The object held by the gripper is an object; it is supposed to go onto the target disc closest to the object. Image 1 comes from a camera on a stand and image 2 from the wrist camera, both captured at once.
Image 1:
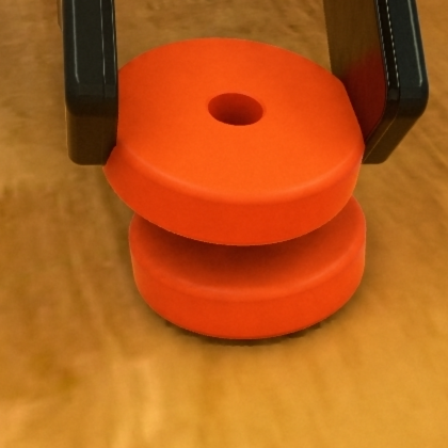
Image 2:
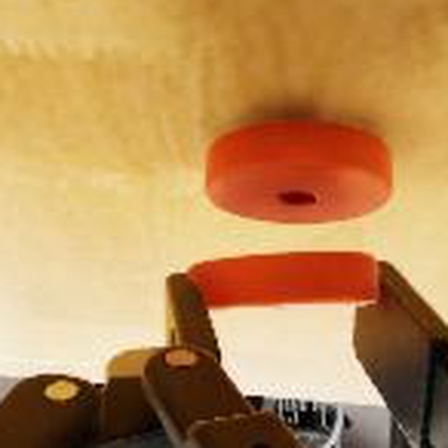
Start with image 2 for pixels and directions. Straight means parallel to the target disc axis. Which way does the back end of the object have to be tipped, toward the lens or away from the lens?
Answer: Toward the lens
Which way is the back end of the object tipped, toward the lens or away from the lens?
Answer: Away from the lens
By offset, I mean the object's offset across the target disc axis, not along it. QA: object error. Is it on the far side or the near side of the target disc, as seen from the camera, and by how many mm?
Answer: Far side, 2 mm
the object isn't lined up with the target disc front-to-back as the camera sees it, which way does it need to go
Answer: forward, toward the camera
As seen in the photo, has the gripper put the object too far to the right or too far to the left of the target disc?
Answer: It has put it too far to the left.
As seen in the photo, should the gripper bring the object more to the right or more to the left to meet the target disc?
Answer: It should bring it more to the right.
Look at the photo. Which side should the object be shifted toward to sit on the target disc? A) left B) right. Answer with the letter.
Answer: B
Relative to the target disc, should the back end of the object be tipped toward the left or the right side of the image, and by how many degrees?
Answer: Toward the left side, 5.4 degrees
